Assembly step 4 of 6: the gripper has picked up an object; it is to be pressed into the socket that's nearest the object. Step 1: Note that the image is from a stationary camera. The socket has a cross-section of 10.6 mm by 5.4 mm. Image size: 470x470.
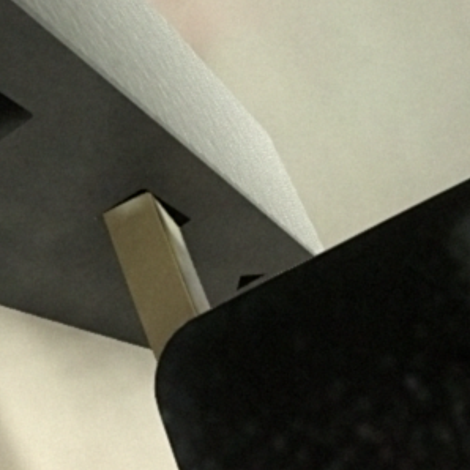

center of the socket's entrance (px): (145, 219)
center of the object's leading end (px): (141, 217)
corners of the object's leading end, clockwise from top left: (100, 208), (148, 185), (178, 225), (136, 245)
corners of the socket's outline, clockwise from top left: (94, 218), (143, 187), (192, 220), (147, 246)
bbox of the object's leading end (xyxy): [100, 185, 178, 245]
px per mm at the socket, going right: 10.6
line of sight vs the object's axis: 64°
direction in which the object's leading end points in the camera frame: [-0.42, -0.89, 0.17]
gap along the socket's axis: 0.30 cm
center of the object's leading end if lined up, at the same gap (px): (156, 245)
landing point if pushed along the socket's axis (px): (130, 189)
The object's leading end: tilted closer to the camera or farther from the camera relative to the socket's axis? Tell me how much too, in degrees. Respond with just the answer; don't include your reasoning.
closer, 1°
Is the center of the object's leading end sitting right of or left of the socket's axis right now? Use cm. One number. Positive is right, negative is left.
-0.03
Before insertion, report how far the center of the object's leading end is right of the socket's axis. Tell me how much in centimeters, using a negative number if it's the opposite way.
-0.03
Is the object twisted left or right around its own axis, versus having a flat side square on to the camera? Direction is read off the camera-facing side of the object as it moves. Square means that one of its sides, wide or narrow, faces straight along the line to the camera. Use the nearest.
left
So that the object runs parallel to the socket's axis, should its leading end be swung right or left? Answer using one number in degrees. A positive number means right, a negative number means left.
-1
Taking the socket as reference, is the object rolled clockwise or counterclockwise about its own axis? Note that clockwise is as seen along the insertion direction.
clockwise
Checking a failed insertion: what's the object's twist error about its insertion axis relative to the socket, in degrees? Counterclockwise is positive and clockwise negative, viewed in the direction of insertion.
-11°
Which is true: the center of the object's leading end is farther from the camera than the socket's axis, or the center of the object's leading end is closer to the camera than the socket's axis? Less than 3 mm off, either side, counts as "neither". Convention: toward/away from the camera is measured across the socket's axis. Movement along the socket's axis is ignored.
closer
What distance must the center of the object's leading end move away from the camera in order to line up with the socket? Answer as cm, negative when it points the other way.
0.64
